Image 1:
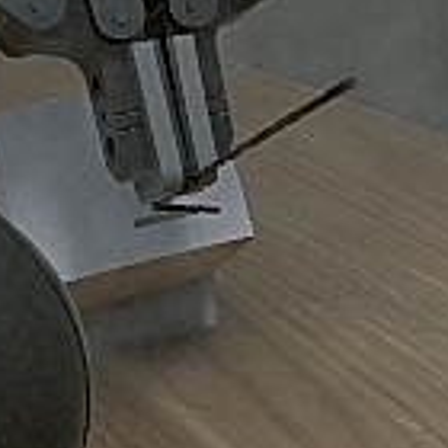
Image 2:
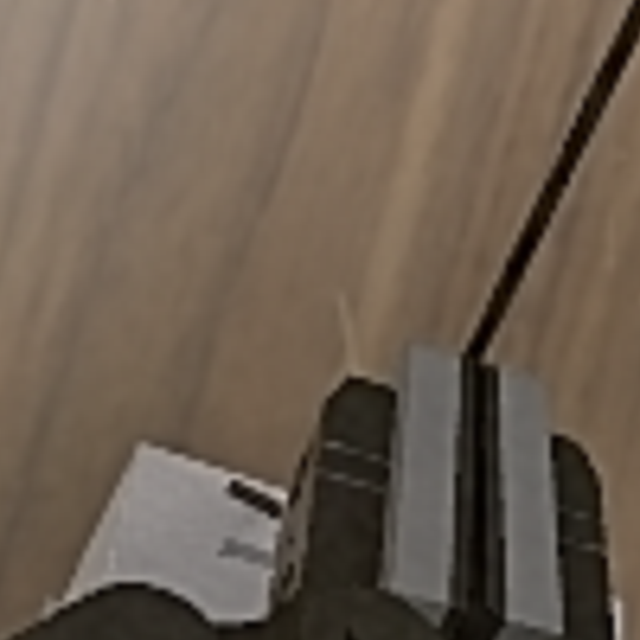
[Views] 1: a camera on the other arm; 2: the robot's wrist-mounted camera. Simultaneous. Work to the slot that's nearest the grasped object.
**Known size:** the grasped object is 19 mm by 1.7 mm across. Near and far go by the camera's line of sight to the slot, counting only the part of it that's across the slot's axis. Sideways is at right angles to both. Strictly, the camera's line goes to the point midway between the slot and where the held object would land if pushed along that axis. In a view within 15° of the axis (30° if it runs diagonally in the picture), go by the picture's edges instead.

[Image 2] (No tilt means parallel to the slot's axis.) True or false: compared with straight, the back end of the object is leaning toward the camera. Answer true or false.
false

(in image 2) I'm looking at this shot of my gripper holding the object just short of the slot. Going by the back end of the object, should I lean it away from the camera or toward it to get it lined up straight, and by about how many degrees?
Toward the camera, 4°

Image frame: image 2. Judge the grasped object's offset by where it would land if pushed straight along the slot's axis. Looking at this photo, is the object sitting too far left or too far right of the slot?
It's sitting too far left.

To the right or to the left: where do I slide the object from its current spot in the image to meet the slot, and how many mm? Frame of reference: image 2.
To the right, 3 mm

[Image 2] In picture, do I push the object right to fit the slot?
Yes

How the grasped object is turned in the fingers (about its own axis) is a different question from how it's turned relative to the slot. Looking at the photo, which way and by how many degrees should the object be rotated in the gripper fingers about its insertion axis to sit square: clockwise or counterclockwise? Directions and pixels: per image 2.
counterclockwise, 15°

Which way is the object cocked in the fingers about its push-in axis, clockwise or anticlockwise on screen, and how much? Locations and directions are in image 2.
clockwise, 15°

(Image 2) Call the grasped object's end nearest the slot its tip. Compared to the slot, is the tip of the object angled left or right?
Right.

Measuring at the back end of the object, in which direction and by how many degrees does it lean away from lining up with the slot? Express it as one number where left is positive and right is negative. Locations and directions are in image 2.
+6°

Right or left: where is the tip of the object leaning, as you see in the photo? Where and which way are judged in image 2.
right

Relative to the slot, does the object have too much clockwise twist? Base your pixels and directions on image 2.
Yes.

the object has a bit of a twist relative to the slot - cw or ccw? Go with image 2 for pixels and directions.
cw

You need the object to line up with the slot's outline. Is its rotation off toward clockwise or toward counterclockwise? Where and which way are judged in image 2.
It's off toward clockwise.
